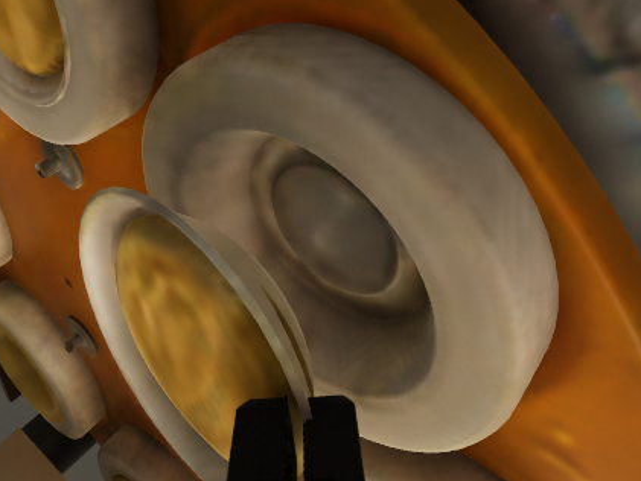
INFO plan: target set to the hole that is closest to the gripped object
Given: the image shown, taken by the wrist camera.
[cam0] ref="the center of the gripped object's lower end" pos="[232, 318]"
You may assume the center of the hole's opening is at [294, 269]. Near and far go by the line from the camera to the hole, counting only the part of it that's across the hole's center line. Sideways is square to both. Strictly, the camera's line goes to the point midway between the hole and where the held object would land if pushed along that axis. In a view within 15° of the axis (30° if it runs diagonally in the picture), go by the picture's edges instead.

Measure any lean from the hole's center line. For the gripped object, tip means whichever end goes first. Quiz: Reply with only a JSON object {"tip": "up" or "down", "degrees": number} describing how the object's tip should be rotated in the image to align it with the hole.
{"tip": "up", "degrees": 5}
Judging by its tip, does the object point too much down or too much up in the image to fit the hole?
down
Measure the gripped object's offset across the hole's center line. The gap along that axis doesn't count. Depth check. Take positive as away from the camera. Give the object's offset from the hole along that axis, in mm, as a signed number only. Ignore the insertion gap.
+6.2
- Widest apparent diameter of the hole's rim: 322 px
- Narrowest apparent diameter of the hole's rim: 170 px
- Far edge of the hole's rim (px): [242, 317]
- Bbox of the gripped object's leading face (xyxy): [163, 215, 317, 419]
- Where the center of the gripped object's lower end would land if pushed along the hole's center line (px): [280, 274]
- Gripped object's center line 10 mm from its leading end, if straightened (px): [199, 348]
